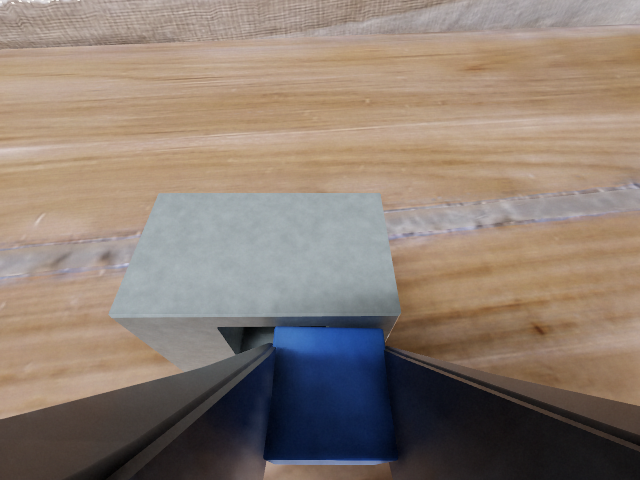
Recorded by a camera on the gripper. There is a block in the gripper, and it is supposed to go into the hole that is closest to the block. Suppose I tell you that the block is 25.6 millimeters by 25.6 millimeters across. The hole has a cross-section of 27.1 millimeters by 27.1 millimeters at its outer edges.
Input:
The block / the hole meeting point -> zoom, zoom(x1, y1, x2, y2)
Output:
zoom(170, 140, 510, 480)
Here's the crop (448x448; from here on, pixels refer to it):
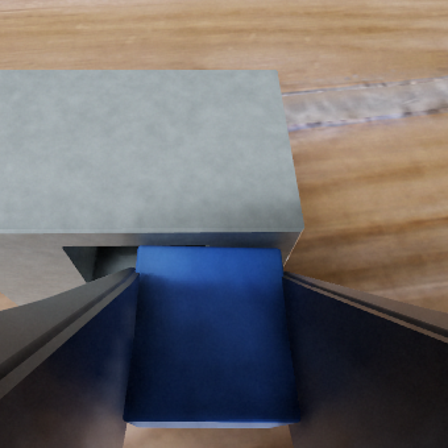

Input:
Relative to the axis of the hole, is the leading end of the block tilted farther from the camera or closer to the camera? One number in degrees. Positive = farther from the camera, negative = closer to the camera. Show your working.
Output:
If it were straight, the block would be seen about 72° from end-on
It's seen about 71° from end-on
Its rear end leans 72 - 71 = 1° closer to the camera, so its leading end points farther from the camera
So: 1

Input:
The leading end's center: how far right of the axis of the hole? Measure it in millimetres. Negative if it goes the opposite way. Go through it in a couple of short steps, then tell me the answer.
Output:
Leading end at [205, 269], hole at [143, 270]
Gap along the axis ≈ 0.9 mm
Pushed straight in, it lands at [205, 265]
Its miss has a component of 62.4 px right
Scale that way ≈ 4.86 px/mm
Offset = 62.4 / 4.86 = 12.8 mm
So: 12.8

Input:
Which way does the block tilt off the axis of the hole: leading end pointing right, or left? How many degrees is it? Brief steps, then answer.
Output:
Leading end at [205, 269]
20 mm back along its center line: [206, 385]
If it were straight, that would be at [208, 385]
The difference has a component of 1.7 px left
At about 5.76 px/mm, that's 1.7 / 5.76 = 0.3 mm
Its rear end leans asin(0.3 / 20) = 1° that way, so its leading end points right
So: 1° right

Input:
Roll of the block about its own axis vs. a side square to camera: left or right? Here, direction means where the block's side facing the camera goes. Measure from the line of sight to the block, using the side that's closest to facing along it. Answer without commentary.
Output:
Right

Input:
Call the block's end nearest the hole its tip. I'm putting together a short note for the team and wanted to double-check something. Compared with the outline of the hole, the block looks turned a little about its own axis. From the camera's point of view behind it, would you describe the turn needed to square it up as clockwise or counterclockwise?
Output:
Counterclockwise

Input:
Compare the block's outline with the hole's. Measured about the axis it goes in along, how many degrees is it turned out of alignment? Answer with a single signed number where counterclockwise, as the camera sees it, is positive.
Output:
-2 degrees

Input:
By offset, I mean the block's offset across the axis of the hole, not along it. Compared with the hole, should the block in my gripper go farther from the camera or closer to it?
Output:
It should go farther from the camera.

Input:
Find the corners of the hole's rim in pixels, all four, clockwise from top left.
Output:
[60, 246], [210, 245], [206, 288], [90, 289]

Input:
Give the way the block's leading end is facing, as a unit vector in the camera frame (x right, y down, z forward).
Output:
[0.00, -0.79, 0.61]

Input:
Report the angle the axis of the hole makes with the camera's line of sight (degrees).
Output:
72

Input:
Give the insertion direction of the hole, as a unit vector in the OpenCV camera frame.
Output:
[-0.01, -0.80, 0.60]
